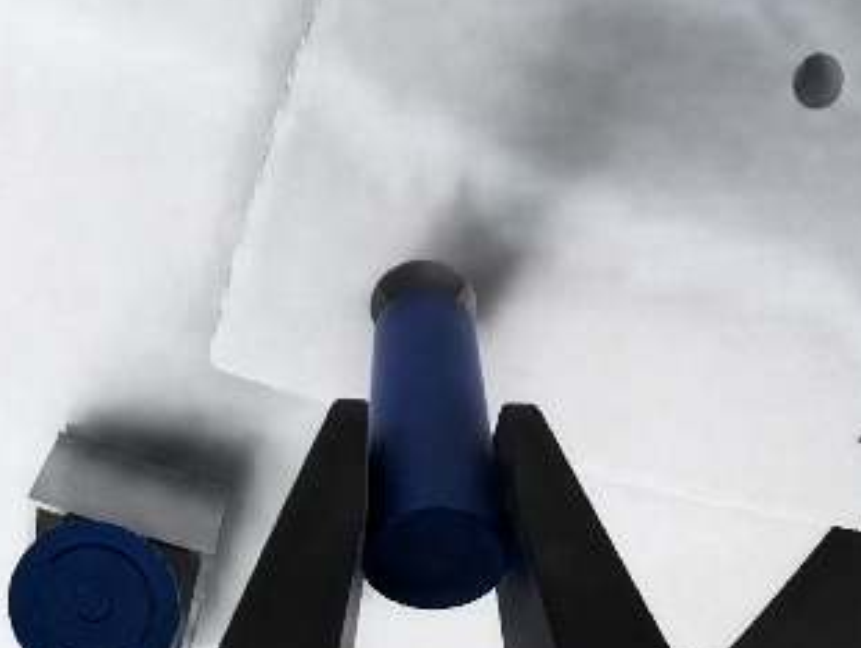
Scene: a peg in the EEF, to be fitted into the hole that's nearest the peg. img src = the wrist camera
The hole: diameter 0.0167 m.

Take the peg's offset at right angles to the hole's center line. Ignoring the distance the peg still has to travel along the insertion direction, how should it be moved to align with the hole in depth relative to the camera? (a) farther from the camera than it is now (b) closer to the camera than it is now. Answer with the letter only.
b
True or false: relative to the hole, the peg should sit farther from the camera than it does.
False
